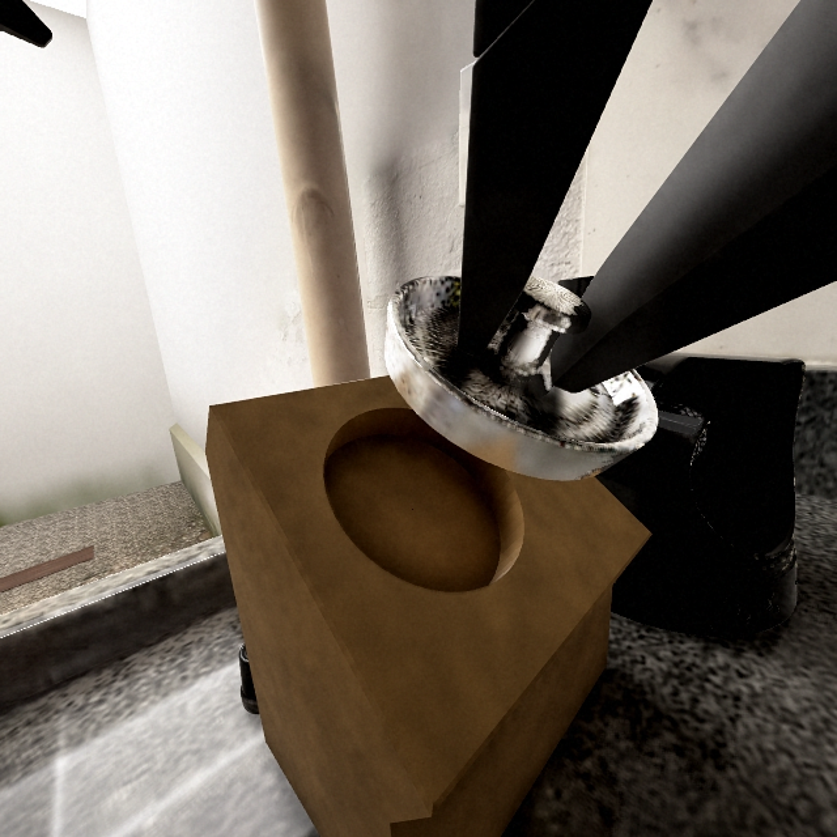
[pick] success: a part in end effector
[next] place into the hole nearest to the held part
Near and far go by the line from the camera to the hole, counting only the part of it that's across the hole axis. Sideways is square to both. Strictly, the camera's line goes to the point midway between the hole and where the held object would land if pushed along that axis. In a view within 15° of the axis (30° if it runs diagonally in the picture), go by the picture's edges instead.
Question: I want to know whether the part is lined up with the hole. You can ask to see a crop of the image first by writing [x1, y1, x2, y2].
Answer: [190, 220, 630, 660]
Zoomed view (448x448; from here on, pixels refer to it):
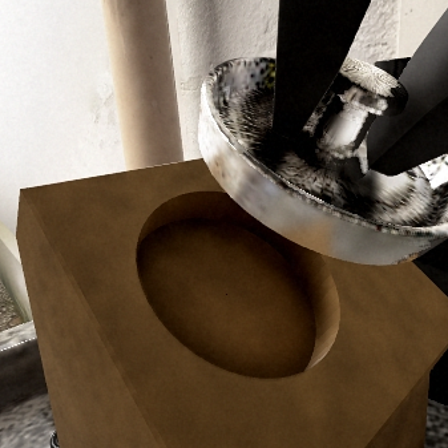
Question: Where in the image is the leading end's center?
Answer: x=319, y=165
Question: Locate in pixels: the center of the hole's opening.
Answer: x=244, y=268
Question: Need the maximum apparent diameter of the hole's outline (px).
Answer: 224 px
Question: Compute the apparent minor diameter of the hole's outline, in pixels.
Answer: 162 px
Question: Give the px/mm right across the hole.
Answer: 4.7
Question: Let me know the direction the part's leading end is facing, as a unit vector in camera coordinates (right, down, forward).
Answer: [-0.31, 0.71, 0.63]
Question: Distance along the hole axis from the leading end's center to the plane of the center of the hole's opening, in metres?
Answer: 0.0300 m
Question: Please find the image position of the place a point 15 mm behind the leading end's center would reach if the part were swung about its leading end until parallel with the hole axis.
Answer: x=373, y=89
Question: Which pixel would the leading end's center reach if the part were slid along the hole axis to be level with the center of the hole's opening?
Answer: x=246, y=269
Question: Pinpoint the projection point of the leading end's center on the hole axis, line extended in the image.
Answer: x=317, y=164
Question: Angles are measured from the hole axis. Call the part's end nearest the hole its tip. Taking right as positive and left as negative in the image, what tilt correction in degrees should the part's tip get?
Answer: -4.6°
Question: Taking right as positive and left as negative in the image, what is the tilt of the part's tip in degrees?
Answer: 4.6°
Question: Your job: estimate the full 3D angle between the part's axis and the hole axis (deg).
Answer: 4.9 deg
